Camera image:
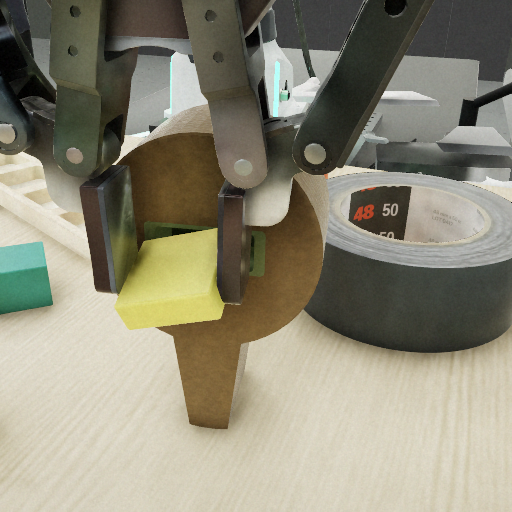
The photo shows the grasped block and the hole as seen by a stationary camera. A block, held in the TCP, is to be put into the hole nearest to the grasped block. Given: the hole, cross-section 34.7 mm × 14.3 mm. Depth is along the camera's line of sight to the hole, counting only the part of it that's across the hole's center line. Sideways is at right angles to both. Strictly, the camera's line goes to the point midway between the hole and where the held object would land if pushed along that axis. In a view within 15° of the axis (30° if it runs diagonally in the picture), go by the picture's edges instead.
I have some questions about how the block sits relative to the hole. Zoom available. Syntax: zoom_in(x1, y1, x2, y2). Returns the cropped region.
zoom_in(60, 140, 260, 340)
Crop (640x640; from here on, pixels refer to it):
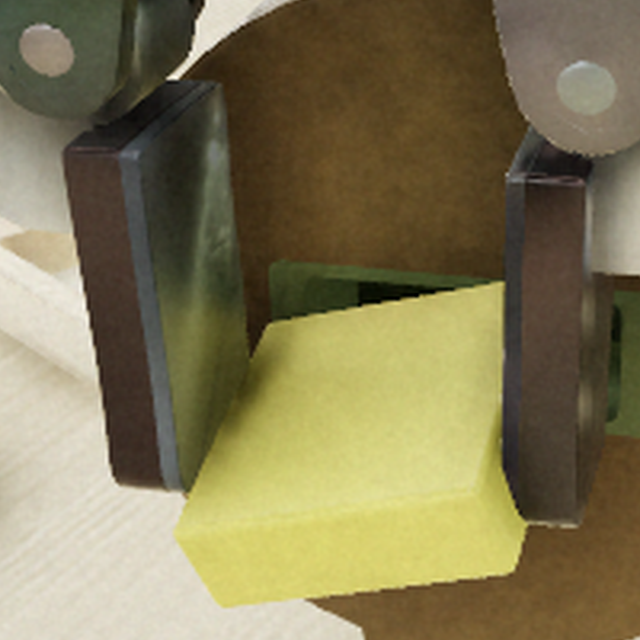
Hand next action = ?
Tilt the block's tail end 7° left and 11° to the near side, pivoting on its leading end. Roll it 17° clockwise, as seen from its tail end. Shift the block 4.6 mm right and 1.8 mm to the far side. Then slide it straight in.
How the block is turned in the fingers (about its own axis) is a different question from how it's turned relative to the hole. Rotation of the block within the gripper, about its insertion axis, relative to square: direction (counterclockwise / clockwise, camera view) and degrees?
counterclockwise, 18°
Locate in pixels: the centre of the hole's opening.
(461, 349)
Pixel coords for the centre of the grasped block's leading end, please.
(419, 336)
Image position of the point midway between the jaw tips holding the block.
(370, 476)
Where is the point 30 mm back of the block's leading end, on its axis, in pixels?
(345, 541)
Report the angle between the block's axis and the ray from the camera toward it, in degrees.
42°
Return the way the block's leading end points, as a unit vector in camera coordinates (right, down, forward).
[0.15, -0.65, 0.75]
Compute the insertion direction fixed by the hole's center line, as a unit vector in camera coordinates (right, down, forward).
[0.16, -0.46, 0.87]
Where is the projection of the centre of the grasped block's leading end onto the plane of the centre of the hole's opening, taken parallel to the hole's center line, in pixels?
(430, 315)
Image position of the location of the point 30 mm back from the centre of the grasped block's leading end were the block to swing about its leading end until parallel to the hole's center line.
(334, 481)
